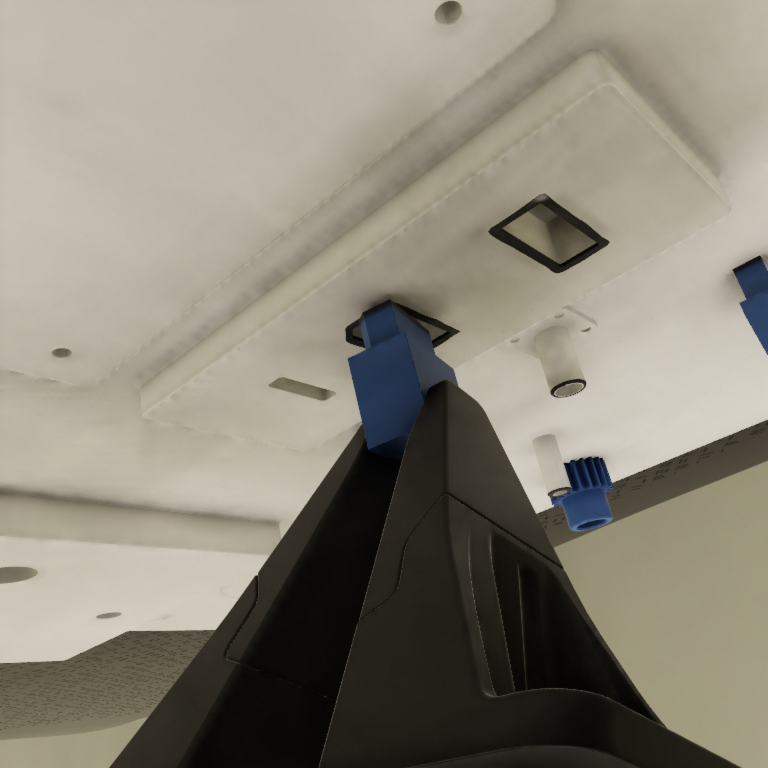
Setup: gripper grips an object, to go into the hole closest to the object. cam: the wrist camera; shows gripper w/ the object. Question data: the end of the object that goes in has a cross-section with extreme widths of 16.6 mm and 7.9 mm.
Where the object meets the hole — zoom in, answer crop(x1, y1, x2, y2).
crop(260, 230, 480, 450)
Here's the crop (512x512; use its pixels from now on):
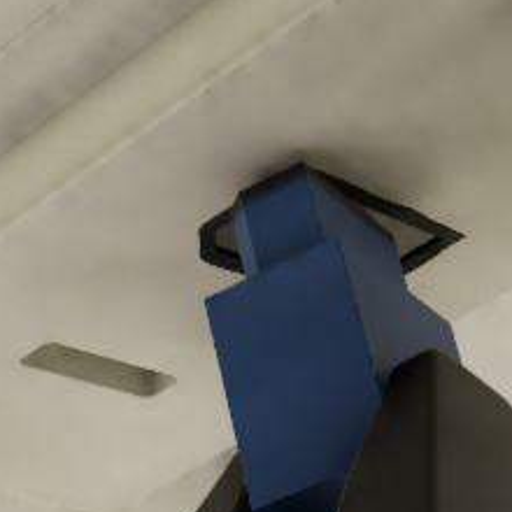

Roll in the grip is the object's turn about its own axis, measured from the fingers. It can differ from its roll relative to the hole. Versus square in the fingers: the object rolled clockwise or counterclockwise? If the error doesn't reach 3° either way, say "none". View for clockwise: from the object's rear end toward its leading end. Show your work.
Across its leading end, its midline runs from [267, 239] to [350, 199]
Square in the fingers, that would run from [273, 242] to [344, 196]
So it's rolled about 13° clockwise
=> clockwise

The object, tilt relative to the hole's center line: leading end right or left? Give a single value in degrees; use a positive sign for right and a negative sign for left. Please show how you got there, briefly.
Leading end at [308, 219]
10 mm back along its center line: [335, 325]
If it were straight, that would be at [332, 325]
The difference has a component of 3.1 px right
At about 12.52 px/mm, that's 3.1 / 12.52 = 0.2 mm
Its rear end leans asin(0.2 / 10) = 1° that way, so its leading end points left
=> -1

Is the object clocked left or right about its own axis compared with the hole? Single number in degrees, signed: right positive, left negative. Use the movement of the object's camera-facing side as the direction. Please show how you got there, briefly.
Across its leading end, its midline runs from [267, 239] to [350, 199]
Matched to the hole, that would run from [273, 242] to [343, 196]
So it's rolled about 14° right
=> 14

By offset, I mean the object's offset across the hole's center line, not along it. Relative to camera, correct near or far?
Far

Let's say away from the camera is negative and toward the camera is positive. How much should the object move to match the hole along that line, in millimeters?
-7.9 mm
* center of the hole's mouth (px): [322, 241]
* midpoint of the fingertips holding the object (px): [377, 412]
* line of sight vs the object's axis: 60°
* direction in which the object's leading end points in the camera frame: [-0.22, -0.87, 0.44]
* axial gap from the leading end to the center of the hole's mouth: 2.0 mm
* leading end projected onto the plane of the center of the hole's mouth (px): [303, 198]
